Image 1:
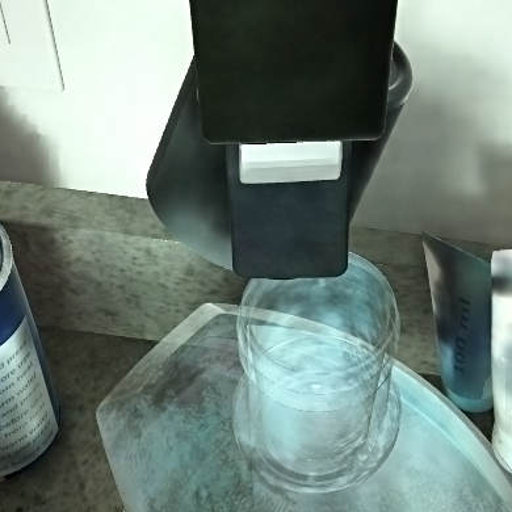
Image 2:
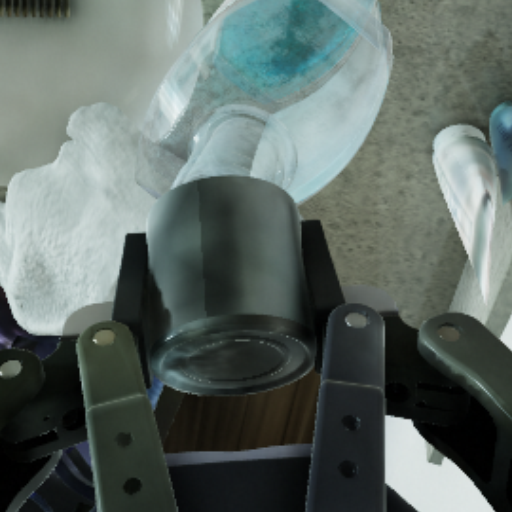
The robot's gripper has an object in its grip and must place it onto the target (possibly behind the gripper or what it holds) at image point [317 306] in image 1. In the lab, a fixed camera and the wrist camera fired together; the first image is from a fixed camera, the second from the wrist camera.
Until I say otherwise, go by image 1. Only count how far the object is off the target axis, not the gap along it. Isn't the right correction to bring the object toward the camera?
Yes
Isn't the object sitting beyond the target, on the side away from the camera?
Yes
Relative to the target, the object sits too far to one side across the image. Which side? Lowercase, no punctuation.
left
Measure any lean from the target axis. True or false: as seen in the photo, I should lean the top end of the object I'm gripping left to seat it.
True
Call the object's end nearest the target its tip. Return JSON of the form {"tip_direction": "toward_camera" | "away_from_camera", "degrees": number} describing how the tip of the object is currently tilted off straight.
{"tip_direction": "toward_camera", "degrees": 14}
